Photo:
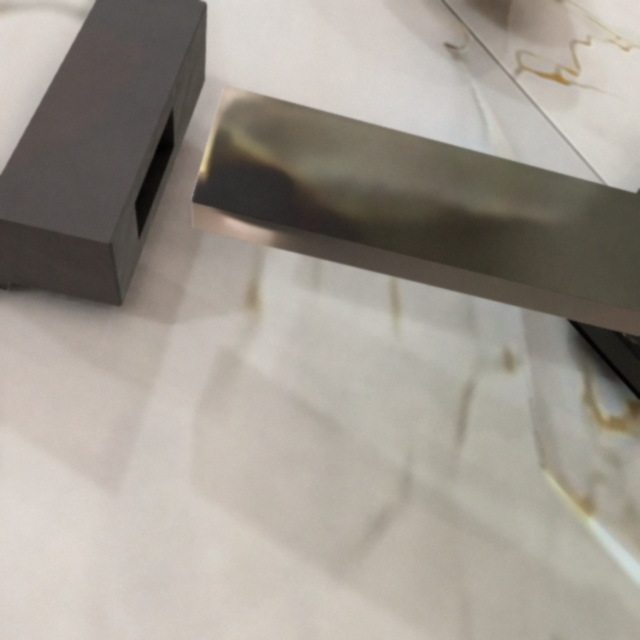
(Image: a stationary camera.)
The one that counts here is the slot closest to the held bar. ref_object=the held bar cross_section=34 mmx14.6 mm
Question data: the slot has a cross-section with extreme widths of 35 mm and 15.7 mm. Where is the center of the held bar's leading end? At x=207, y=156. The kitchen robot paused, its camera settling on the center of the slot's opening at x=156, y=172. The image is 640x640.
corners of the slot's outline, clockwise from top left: x=173, y=105, x=174, y=146, x=138, y=240, x=134, y=203
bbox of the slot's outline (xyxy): [134, 105, 174, 240]
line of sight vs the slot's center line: 78°
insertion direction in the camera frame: [-0.97, -0.22, -0.07]
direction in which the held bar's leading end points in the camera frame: [-0.97, -0.23, -0.09]
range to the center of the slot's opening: 18.7 cm
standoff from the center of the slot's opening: 14.0 mm
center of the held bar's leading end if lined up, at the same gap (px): x=207, y=184
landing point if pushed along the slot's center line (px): x=152, y=143
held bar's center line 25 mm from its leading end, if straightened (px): x=303, y=180

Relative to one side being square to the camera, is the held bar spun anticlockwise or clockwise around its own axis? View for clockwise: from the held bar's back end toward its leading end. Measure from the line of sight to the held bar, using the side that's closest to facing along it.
clockwise

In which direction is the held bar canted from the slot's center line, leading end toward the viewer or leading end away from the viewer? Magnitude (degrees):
1° toward

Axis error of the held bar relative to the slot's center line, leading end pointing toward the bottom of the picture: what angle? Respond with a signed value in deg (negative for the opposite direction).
0

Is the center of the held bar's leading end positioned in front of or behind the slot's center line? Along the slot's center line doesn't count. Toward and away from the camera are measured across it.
in front

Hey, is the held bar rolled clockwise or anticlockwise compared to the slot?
anticlockwise
